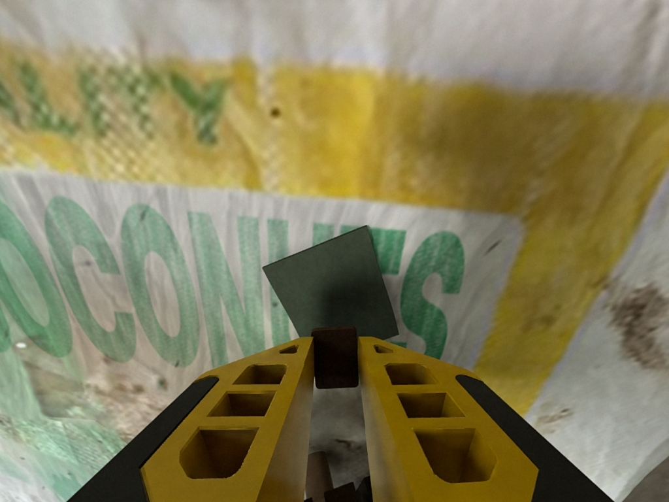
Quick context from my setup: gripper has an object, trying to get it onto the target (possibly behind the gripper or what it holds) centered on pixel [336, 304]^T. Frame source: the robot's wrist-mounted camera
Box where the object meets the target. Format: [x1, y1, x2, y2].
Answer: [200, 160, 470, 430]
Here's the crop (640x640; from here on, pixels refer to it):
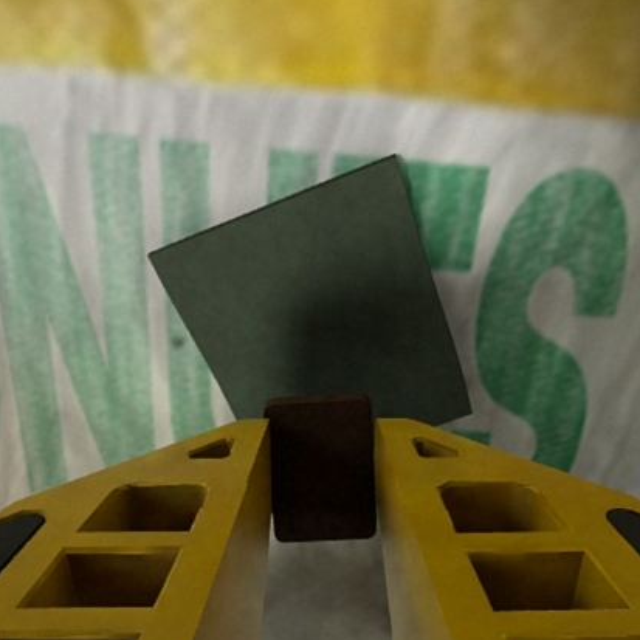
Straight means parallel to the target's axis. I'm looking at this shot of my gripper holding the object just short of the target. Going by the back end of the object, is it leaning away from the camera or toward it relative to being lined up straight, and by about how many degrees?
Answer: Toward the camera, 10°
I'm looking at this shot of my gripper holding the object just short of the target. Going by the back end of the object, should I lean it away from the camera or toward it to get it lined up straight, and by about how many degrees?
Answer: Away from the camera, 10°
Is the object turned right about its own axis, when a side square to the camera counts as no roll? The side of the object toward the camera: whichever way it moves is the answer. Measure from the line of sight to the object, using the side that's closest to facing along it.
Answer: no
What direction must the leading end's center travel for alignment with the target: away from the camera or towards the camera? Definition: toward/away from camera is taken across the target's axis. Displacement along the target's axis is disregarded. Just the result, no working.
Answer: towards
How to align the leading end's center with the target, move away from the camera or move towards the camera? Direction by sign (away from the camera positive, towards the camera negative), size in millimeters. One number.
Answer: -6
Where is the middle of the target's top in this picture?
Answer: (324, 342)
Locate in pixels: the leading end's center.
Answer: (321, 465)
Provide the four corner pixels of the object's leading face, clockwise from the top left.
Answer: (263, 397), (370, 392), (376, 530), (275, 534)
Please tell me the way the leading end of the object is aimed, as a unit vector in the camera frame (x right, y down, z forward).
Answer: [0.00, -0.22, 0.97]
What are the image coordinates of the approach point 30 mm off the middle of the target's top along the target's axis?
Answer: (320, 467)
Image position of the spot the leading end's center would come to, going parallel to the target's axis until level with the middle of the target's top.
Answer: (324, 367)
